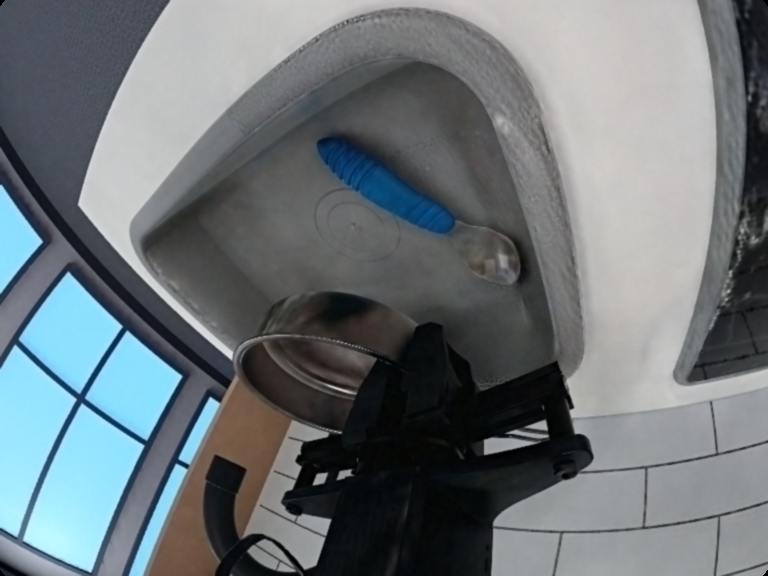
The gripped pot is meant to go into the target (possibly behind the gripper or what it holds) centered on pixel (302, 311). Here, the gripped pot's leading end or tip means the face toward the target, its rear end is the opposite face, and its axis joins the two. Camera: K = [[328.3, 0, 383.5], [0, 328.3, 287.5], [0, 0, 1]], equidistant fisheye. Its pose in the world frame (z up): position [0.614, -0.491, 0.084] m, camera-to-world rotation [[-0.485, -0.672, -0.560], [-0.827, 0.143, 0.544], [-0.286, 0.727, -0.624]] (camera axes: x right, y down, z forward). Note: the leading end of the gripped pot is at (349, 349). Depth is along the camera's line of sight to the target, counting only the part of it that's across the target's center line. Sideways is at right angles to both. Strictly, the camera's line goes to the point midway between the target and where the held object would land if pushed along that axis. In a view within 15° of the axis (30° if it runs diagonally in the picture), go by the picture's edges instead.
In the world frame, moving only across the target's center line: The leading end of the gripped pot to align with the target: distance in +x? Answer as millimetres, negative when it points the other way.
24
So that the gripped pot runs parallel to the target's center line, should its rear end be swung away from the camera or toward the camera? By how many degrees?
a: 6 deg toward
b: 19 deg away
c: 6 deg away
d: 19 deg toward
c
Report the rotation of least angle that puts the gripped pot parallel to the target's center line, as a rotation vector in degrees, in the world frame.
[-8, 0, 0]
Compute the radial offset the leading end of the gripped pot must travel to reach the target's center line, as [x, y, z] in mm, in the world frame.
[23.8, 16.2, 0.0]
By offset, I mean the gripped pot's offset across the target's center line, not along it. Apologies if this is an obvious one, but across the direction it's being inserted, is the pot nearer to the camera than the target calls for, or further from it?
further
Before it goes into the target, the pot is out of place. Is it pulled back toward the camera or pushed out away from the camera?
Pushed out
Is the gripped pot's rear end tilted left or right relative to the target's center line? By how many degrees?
right, 5 deg
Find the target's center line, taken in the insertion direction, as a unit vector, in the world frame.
[0.00, 0.00, -1.00]
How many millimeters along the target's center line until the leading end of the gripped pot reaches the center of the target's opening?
7 mm
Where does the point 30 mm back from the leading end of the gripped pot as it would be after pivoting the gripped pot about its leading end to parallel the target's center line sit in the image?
(327, 403)
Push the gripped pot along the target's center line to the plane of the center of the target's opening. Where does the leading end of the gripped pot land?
(354, 338)
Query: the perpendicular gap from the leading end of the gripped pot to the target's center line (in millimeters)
29 mm
